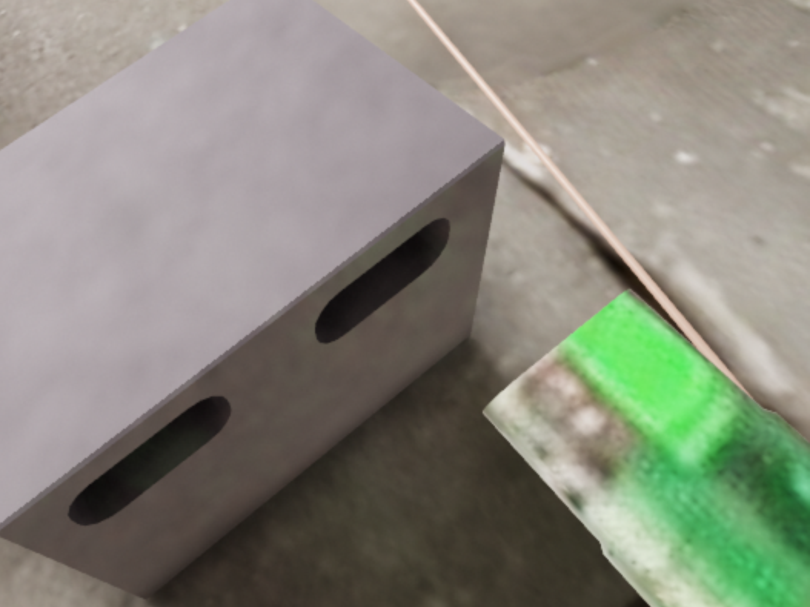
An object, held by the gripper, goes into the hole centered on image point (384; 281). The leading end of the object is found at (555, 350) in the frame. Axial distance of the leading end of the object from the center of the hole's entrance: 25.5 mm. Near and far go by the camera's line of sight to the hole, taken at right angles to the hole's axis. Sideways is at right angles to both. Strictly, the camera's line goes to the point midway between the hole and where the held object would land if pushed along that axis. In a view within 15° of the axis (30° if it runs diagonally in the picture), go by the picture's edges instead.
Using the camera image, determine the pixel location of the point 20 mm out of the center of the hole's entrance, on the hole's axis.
(486, 380)

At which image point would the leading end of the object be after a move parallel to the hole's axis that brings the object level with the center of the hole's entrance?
(399, 213)

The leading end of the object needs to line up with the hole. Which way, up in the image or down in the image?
Down

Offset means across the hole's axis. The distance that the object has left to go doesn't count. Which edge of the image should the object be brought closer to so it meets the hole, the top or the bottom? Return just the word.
bottom

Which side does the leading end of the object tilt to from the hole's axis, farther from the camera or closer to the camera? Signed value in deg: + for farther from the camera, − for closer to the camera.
-6

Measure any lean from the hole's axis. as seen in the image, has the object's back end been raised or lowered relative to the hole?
it's been lowered.

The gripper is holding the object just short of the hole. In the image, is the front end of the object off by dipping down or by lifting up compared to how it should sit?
up

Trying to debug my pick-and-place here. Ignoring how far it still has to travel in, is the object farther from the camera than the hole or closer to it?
Closer

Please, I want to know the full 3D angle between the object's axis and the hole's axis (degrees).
7°
